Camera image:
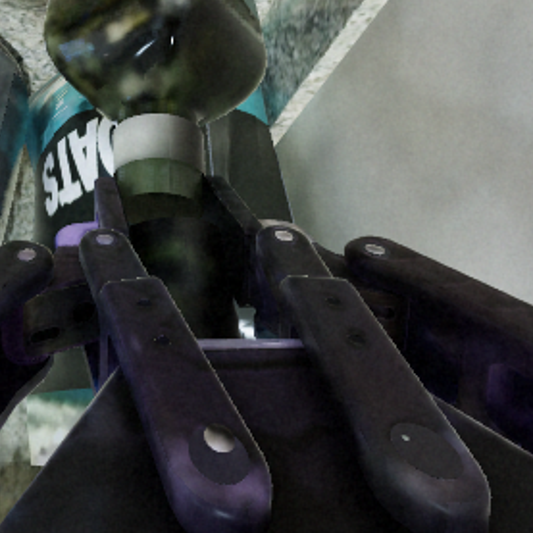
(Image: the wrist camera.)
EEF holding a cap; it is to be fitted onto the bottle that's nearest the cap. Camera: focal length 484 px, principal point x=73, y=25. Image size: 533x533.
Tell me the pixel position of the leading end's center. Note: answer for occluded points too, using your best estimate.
x=167, y=237

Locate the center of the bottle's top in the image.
x=159, y=211

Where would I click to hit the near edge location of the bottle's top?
x=158, y=192

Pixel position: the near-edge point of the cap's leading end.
x=167, y=217

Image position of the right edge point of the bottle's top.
x=204, y=212

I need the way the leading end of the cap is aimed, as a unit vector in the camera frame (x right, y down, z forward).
[-0.01, -0.72, 0.69]

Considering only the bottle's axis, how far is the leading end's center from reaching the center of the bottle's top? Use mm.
9.6 mm

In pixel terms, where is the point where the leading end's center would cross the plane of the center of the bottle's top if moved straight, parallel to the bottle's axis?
x=166, y=206

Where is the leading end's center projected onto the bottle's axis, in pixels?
x=160, y=242

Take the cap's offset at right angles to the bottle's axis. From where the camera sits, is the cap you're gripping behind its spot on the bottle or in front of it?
In front
